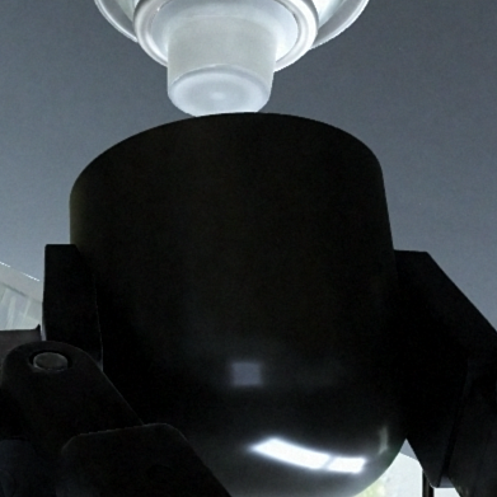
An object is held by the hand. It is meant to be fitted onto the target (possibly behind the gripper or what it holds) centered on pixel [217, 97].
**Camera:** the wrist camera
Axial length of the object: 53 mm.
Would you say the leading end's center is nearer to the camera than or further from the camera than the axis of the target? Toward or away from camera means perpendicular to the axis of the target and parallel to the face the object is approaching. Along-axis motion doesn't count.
further
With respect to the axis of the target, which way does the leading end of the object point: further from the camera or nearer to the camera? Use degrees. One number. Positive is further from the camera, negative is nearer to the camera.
5
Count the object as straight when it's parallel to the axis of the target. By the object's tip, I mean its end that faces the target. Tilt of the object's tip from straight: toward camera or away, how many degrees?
Away, 5°
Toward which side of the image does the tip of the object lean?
Left
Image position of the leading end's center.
[221, 200]
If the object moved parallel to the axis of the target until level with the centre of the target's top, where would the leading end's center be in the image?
[229, 106]
